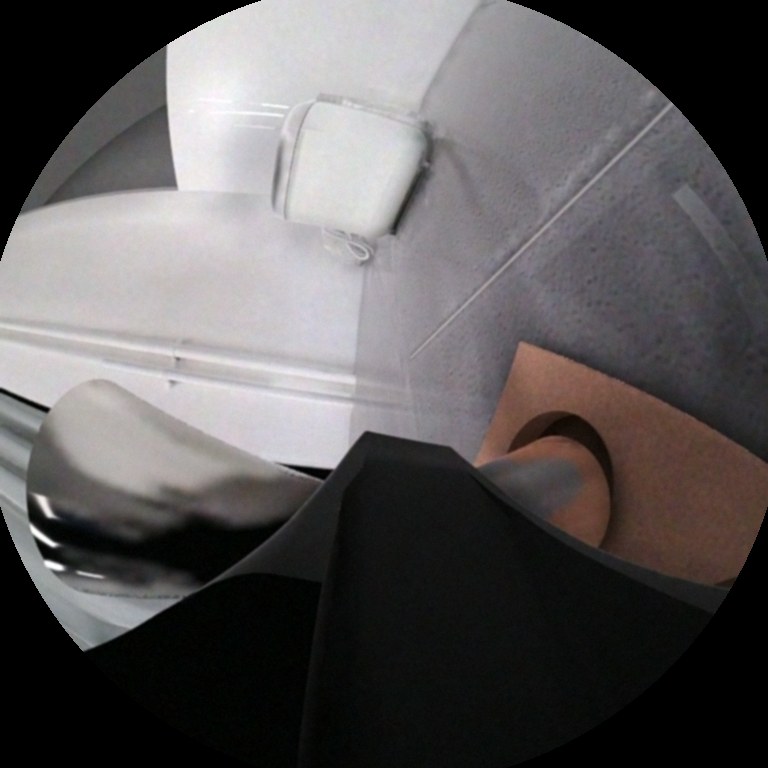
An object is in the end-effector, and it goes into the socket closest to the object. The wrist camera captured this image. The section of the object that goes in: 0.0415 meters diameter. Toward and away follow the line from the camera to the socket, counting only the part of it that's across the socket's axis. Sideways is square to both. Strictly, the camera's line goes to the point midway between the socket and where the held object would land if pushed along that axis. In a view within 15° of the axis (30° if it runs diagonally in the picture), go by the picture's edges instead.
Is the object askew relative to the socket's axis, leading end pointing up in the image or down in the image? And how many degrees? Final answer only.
1° up

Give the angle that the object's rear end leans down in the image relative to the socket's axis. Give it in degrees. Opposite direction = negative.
1
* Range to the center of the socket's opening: 9.1 cm
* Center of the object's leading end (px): [550, 505]
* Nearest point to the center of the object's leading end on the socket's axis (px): [545, 485]

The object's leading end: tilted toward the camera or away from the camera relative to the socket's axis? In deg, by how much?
1° toward
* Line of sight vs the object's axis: 39°
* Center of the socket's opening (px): [548, 484]
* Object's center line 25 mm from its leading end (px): [486, 518]
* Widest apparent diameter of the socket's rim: 145 px
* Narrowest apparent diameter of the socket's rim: 112 px
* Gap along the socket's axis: 2 mm
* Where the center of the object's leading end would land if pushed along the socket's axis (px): [553, 504]
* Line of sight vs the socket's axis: 38°
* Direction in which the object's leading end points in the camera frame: [0.95, 0.12, 0.28]
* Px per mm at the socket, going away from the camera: 2.5
